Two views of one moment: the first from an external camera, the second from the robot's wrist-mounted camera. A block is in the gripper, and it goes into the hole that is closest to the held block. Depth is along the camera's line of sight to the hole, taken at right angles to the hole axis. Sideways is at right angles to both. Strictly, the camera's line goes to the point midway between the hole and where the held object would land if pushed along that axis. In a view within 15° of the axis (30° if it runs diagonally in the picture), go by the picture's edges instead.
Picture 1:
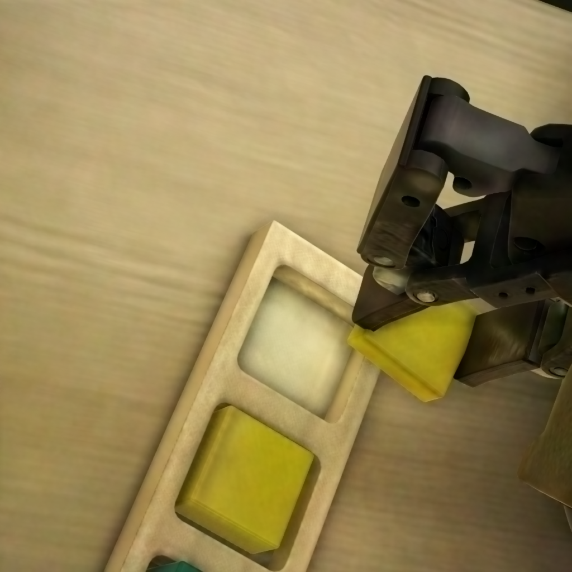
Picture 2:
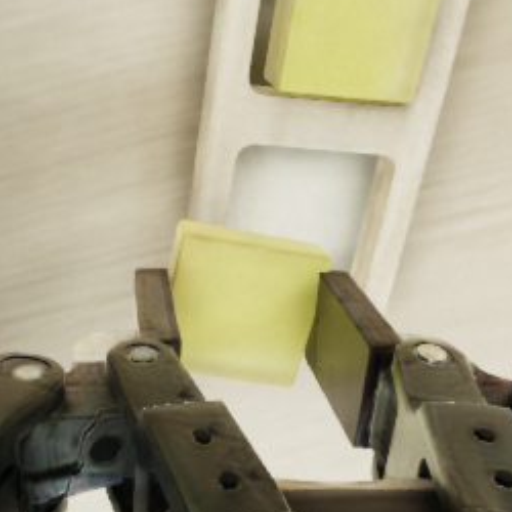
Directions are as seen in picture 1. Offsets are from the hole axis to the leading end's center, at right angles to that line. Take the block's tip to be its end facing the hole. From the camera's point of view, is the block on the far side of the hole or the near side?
The far side
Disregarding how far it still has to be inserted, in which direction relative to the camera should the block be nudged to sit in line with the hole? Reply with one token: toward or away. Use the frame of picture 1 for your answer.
toward
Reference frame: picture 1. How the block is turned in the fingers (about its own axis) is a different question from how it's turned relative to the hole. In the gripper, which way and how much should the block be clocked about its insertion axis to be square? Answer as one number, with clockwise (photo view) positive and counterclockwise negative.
-10°
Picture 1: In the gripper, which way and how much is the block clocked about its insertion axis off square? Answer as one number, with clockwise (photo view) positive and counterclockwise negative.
10°
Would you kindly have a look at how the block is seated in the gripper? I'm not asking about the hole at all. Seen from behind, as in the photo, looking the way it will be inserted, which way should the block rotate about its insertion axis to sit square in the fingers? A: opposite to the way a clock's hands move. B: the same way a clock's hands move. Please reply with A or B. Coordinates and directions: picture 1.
A
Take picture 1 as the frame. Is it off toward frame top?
No
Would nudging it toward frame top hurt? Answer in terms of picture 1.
No
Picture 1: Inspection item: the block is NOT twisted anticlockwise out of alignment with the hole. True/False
True
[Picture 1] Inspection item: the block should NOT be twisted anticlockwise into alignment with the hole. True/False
False
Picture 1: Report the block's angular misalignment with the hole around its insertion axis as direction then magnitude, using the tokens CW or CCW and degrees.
CW 6
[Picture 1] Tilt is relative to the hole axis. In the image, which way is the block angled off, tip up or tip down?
Tip up
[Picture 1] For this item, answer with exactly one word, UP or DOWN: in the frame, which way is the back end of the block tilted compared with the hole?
DOWN
